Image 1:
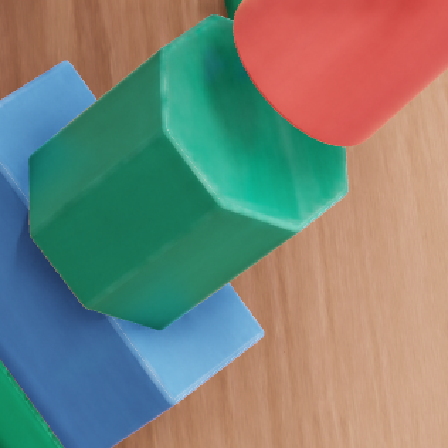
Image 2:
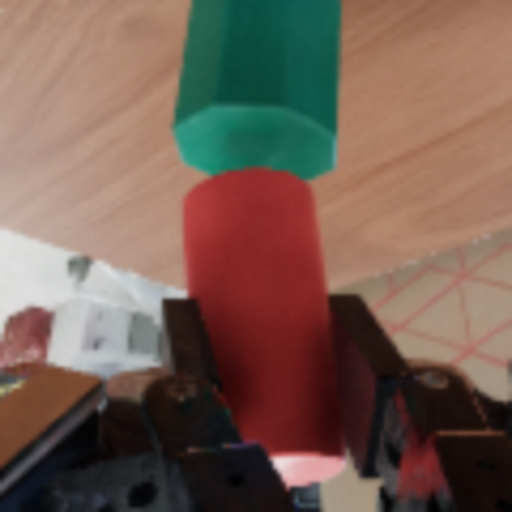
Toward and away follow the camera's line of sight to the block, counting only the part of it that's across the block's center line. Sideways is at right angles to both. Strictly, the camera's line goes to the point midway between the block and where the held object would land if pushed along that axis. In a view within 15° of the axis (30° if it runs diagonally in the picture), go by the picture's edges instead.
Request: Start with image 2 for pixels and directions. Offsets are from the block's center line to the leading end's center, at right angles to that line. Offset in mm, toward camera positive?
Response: 1.5 mm
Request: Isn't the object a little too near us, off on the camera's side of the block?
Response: Yes
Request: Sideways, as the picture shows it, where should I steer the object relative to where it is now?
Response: Further right
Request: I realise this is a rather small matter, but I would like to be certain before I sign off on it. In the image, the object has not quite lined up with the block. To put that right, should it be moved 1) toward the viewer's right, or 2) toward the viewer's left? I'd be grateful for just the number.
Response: 1
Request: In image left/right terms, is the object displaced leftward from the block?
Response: Yes
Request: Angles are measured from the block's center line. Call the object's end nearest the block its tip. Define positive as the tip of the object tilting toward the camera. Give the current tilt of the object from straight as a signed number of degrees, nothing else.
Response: -5.1
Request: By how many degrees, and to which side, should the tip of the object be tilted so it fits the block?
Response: 9.1° to the right
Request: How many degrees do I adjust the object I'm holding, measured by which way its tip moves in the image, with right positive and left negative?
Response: 9.1°
